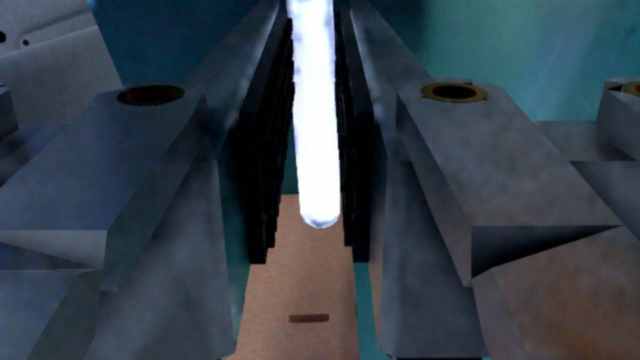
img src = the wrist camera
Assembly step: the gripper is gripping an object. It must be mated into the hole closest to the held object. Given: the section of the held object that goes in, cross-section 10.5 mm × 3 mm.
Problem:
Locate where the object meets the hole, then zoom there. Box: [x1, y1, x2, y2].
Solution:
[160, 20, 500, 360]
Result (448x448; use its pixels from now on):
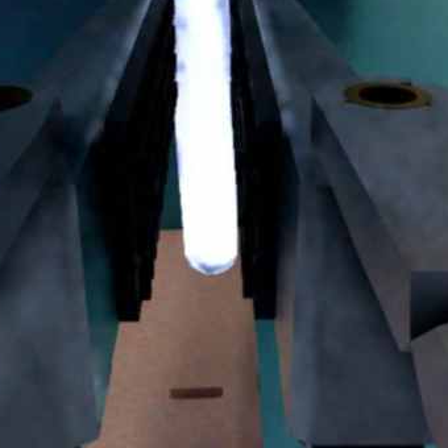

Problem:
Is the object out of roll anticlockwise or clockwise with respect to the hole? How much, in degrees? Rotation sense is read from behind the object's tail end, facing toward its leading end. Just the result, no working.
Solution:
1° anticlockwise

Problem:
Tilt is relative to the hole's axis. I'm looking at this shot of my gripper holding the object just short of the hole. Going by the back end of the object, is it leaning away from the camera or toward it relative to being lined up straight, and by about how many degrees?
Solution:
Toward the camera, 9°

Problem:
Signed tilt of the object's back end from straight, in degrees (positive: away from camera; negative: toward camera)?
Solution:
-9°

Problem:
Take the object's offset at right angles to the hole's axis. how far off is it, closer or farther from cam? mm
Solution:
farther, 2.2 mm

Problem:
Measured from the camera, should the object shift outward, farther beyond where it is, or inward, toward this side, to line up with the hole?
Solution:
Inward

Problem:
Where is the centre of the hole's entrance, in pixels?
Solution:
(196, 393)

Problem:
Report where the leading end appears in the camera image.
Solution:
(212, 270)

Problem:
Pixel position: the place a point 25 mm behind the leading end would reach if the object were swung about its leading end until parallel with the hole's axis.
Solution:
(206, 152)

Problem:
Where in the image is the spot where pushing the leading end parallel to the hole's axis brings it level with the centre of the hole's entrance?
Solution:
(218, 385)

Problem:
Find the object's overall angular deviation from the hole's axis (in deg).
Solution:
9
